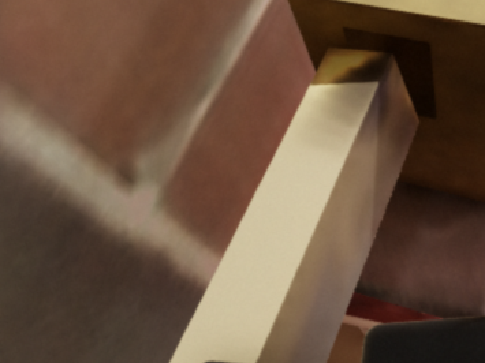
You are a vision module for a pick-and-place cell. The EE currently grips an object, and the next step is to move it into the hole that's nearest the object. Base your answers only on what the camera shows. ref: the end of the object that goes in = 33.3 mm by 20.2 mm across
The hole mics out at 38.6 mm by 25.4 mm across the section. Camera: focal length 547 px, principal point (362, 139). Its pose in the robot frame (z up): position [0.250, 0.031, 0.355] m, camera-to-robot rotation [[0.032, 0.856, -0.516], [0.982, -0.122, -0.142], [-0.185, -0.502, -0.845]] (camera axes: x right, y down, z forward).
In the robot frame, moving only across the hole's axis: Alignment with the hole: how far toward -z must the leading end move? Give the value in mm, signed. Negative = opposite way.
-2
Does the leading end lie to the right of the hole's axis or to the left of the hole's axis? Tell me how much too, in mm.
left, 3 mm
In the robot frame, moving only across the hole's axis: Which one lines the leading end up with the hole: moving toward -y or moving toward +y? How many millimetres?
+y, 4 mm
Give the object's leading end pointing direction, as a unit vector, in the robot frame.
[-0.92, 0.40, -0.01]
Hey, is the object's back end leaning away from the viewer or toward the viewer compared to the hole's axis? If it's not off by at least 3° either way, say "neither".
neither
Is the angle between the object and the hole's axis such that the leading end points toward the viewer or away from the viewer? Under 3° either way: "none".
none
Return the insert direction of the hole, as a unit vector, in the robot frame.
[-0.92, 0.39, 0.00]
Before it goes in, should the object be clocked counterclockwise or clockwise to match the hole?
clockwise
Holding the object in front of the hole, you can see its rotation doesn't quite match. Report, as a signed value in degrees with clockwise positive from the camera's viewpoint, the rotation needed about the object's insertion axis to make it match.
+10 degrees
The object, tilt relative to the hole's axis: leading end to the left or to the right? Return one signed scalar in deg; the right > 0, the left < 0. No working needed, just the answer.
1
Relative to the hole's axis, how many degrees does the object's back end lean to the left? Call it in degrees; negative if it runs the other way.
1
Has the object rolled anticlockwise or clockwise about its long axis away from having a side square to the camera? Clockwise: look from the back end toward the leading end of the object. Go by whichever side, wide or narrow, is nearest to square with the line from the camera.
anticlockwise
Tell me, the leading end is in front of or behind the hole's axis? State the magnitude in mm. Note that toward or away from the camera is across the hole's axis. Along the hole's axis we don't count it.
behind, 3 mm
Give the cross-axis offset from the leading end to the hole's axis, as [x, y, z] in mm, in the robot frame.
[1.6, 3.8, 1.6]
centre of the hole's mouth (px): (393, 76)
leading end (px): (377, 86)
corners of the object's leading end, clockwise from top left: (329, 46), (392, 52), (420, 121), (364, 113)
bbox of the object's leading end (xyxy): [329, 46, 420, 121]
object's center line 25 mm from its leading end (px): (346, 155)
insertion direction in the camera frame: [0.35, -0.84, 0.42]
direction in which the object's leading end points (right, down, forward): [0.36, -0.83, 0.43]
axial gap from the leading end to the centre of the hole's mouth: 3 mm
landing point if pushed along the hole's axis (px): (381, 77)
